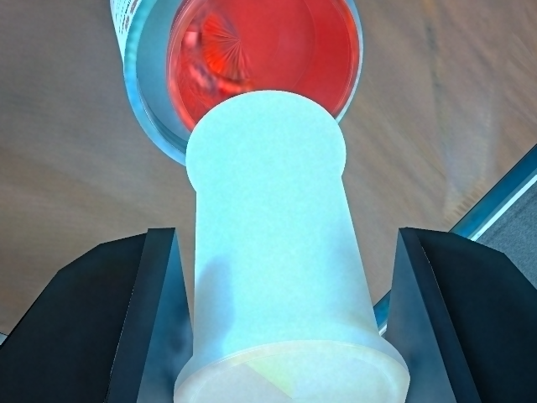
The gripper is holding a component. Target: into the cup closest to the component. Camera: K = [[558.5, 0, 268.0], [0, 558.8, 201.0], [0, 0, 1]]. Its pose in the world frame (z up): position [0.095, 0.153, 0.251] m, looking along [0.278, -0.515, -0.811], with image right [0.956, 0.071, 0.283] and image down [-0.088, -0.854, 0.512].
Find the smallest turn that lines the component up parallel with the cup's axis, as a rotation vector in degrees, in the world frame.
[-12, 11, 0]
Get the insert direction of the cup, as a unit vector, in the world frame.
[0.00, 0.00, -1.00]
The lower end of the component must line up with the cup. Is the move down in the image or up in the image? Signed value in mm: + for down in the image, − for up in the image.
-4.0
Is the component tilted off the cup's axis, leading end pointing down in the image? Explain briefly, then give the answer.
Leading end at (265, 157)
30 mm back along its center line: (279, 285)
If it were straight, that would be at (325, 251)
The difference has a component of 31.0 px down in the image
At about 5.43 px/mm, that's 31.0 / 5.43 = 5.7 mm
Its tail end leans asin(5.7 / 30) = 11° that way, so its leading end points up in the image
Answer: No
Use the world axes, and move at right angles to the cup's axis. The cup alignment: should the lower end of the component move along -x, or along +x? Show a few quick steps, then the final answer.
Move right ≈ 10.5 mm, along [1.00, 0.07, 0.00]
Move down in the image ≈ -4.0 mm, along [0.07, -1.00, 0.00]
x: 10.5 × 1.0 + -4.0 × 0.07 = 10.2 mm
Answer: +x
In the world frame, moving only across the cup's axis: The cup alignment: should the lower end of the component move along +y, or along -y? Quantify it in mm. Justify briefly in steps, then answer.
Move right ≈ 10.5 mm, along [1.00, 0.07, 0.00]
Move down in the image ≈ -4.0 mm, along [0.07, -1.00, 0.00]
y: 10.5 × 0.07 + -4.0 × -1.0 = 4.7 mm
Answer: 4.7 mm +y
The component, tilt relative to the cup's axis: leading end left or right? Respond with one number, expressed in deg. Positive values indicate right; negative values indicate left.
+12
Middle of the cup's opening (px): (268, 71)
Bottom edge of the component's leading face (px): (265, 213)
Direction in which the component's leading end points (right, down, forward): [-0.07, -0.68, 0.73]
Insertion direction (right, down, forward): [-0.28, -0.51, 0.81]
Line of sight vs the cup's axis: 25 degrees
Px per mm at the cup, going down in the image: 4.1
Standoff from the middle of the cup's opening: 34.2 mm
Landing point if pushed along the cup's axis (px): (225, 91)
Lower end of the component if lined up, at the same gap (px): (320, 130)
